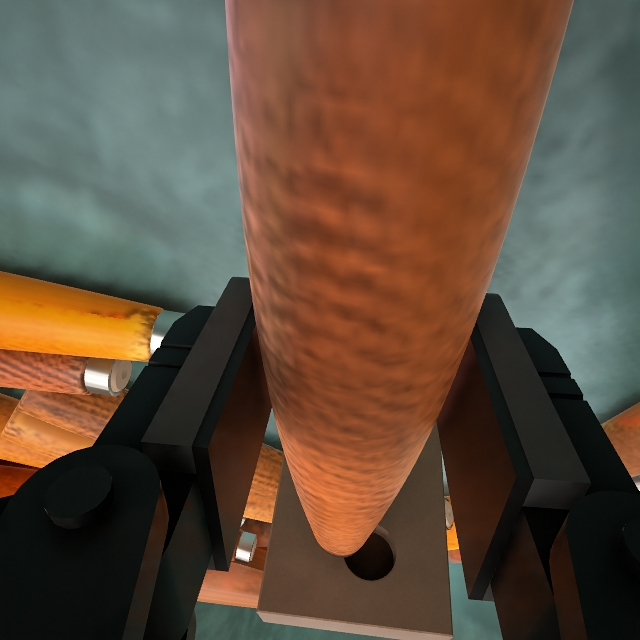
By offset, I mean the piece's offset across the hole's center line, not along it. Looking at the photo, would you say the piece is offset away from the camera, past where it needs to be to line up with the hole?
Yes
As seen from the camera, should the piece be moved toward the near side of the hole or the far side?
near
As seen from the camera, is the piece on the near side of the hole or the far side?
far
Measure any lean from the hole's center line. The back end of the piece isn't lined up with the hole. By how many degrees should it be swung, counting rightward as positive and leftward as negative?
-2°
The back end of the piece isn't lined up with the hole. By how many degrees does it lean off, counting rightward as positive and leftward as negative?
+2°
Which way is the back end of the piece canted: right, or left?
It's canted right.
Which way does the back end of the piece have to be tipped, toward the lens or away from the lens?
Away from the lens
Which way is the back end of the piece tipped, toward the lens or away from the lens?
Toward the lens
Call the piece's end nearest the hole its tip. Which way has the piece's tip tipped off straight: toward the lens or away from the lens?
Away from the lens, by 4°.
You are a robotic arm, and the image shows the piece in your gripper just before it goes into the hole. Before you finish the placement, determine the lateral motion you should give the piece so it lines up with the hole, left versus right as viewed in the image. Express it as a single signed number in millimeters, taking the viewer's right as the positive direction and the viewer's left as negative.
+11.3 mm
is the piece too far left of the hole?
yes
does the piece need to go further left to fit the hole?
no
